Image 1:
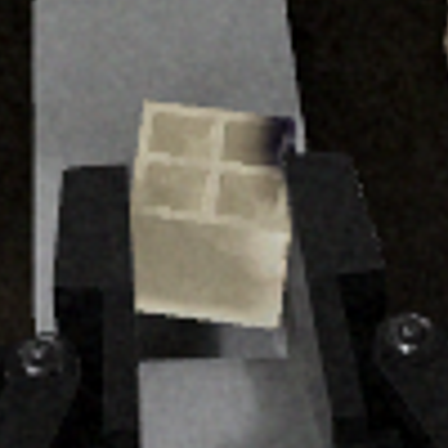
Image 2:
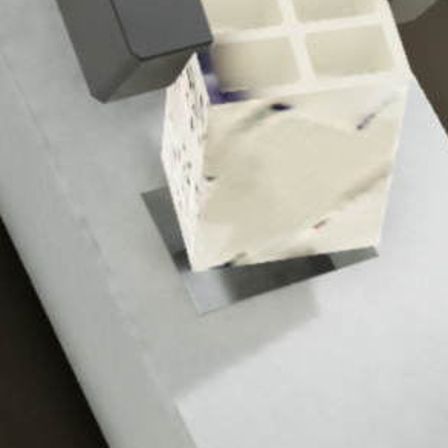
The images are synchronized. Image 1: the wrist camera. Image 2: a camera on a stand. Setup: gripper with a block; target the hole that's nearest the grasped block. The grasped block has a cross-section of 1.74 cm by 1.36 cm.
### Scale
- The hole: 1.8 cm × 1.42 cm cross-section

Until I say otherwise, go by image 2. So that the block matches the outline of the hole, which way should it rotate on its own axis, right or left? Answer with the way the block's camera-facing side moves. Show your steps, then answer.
Across its lower end, its midline runs from (176, 211) to (362, 185)
Matched to the hole, that would run from (181, 224) to (357, 172)
So it's rolled about 10° left
=> right
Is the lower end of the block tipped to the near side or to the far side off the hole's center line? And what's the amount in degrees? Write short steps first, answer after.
Lower end at (270, 198)
20 mm back along its center line: (289, 59)
If it were straight, that would be at (288, 62)
The difference has a component of 3.6 px to the far side
At about 9.24 px/mm, that's 3.6 / 9.24 = 0.4 mm
Its upper end leans asin(0.4 / 20) = 1° that way, so its lower end points to the near side
=> near side, 1 degree
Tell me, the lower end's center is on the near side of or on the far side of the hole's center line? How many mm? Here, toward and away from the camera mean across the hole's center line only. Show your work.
Image 2: lower end at (270, 198), hole at (259, 225)
Image 1: lower end at (209, 263), hole at (207, 300)
Let g be the gap along the axis, d the offset away from image 2's camera, and s the offset to the right in image 2
s ≈ 0.7 mm
In image 2 it looks 2.5 mm out along the axis: 0.58 g + 0.82 d = 2.5
In image 1 it looks 4.1 mm out along the axis: 0.42 g - 0.85 d + 0.31 s = 4.1
Solving: g = 6.3 mm, d = -1.4 mm
=> near side, 1.4 mm
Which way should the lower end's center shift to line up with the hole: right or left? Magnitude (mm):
left, 0.7 mm
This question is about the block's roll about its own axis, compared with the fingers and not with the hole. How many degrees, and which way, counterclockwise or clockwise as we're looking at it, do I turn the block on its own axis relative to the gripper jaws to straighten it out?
9 degrees counterclockwise
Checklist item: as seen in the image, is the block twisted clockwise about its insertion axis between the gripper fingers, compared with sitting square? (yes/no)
Yes
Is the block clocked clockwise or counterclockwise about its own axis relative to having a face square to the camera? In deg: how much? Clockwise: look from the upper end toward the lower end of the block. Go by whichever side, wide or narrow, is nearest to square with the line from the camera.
counterclockwise, 20 degrees
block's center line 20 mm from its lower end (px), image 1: (214, 182)
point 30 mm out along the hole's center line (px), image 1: (217, 176)
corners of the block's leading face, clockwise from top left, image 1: (144, 201), (284, 219), (278, 329), (130, 309)
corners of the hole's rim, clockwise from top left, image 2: (139, 193), (316, 140), (379, 256), (199, 313)
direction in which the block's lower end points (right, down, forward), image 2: [-0.14, 0.56, 0.82]
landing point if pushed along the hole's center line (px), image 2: (264, 238)
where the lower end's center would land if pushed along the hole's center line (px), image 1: (207, 288)
